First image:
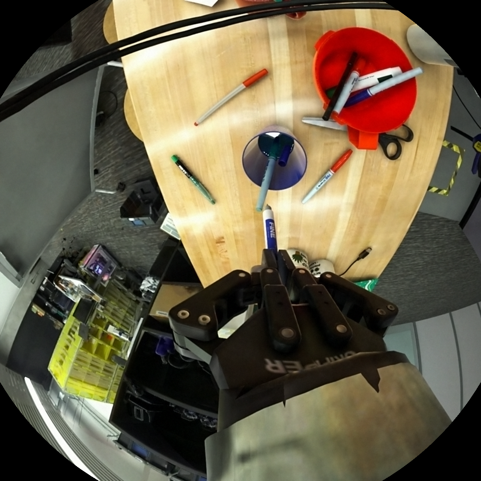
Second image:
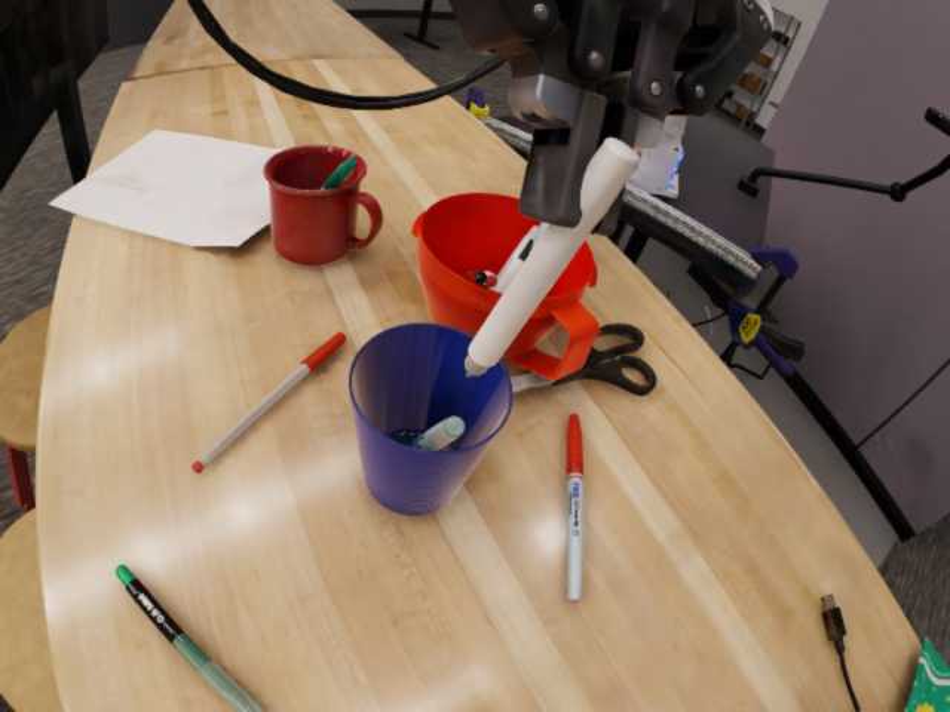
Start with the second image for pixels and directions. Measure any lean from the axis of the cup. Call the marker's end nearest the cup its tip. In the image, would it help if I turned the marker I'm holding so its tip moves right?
Yes
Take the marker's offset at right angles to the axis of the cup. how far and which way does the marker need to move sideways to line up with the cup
13.9 mm left
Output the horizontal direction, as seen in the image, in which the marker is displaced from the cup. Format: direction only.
right
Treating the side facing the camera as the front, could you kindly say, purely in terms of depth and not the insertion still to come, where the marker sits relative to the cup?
In front of it
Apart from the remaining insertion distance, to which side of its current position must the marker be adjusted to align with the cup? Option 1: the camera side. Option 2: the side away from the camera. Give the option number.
2
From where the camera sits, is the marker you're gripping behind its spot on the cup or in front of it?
In front
